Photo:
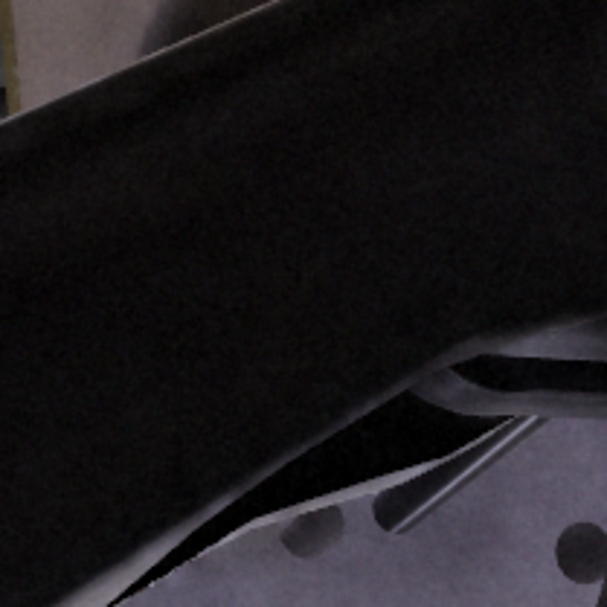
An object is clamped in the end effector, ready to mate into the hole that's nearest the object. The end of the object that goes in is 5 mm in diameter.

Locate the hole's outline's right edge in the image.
(344, 531)

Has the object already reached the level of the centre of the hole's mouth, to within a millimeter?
No

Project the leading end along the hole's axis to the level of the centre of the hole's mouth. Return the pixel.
(377, 525)

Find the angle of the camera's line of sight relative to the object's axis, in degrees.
28 degrees

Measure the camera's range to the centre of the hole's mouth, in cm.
19.0 cm

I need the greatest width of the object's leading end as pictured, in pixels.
51 px

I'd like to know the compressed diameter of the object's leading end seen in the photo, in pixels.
48 px

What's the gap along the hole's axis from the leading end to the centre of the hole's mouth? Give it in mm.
4.6 mm

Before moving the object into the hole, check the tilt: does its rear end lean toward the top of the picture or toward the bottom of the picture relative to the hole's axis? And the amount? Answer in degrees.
Up, 4 degrees

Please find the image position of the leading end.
(393, 512)

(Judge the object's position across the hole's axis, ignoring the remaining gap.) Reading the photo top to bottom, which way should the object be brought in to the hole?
Toward the bottom

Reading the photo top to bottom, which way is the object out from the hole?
Toward the top

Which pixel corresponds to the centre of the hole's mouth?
(311, 526)

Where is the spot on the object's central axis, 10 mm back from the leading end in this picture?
(437, 474)

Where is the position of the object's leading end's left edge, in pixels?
(368, 507)

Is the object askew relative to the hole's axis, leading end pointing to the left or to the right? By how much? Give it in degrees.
Left, 4 degrees

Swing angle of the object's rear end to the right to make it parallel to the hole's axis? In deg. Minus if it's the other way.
-4
